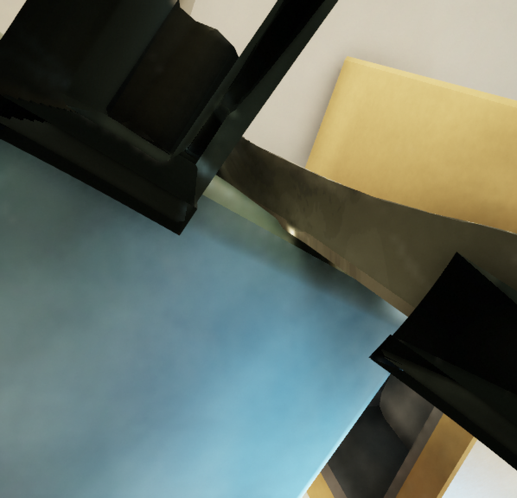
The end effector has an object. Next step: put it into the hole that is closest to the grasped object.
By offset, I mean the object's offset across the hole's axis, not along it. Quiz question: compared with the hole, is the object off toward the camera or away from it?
Away from it

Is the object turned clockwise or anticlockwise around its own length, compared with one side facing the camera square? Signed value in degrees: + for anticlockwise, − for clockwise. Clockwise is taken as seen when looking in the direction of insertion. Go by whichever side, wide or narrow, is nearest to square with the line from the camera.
-29

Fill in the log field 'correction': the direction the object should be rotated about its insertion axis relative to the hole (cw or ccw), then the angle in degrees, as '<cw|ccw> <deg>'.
cw 3

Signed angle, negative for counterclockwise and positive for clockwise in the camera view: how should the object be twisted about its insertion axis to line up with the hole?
3°

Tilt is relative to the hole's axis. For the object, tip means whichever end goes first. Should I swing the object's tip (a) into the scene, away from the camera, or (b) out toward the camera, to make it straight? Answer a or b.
b

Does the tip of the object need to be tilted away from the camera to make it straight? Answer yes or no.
no
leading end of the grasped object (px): (306, 384)
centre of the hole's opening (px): (373, 372)
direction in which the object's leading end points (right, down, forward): [0.62, 0.37, 0.69]
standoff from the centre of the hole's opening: 17.8 mm
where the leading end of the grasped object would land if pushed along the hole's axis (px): (371, 381)
